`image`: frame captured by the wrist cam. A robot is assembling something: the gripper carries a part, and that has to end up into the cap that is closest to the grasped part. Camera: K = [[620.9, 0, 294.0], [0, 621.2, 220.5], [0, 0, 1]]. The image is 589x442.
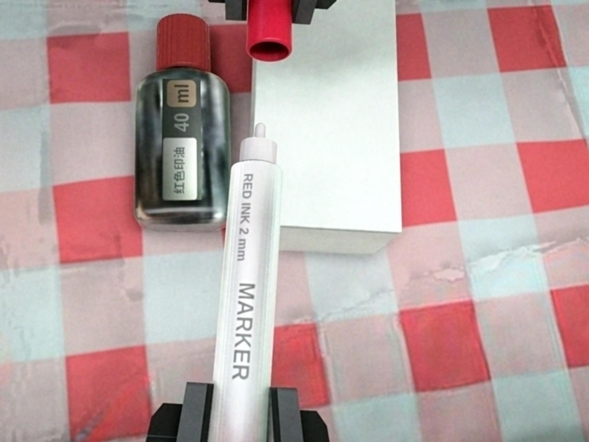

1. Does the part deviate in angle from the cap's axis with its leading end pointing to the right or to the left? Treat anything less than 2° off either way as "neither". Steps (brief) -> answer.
Leading end at [260, 123]
50 mm back along its center line: [248, 293]
If it were straight, that would be at [258, 295]
The difference has a component of 9.9 px to the left
At about 3.73 px/mm, that's 9.9 / 3.73 = 2.7 mm
Its back end leans asin(2.7 / 50) = 3° that way, so its leading end points to the right
Answer: Right
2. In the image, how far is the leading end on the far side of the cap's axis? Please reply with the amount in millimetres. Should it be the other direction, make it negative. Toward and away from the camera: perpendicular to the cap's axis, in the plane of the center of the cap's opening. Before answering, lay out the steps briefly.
Leading end at [260, 123], cap at [269, 51]
Gap along the axis ≈ 24.5 mm
Pushed straight in, it lands at [262, 46]
Its miss has a component of 4.9 px nearer to the camera
Scale that way ≈ 1.67 px/mm
Offset = 4.9 / 1.67 = 2.9 mm
Answer: -2.9
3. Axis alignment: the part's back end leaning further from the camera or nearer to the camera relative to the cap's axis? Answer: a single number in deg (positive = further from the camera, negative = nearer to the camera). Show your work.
If it were straight, the part would be seen about 68° from end-on
It's seen about 64° from end-on
Its back end leans 68 - 64 = 4° nearer to the camera, so its leading end points further from the camera
Answer: -4
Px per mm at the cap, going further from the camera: 1.6
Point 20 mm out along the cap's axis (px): [268, 112]
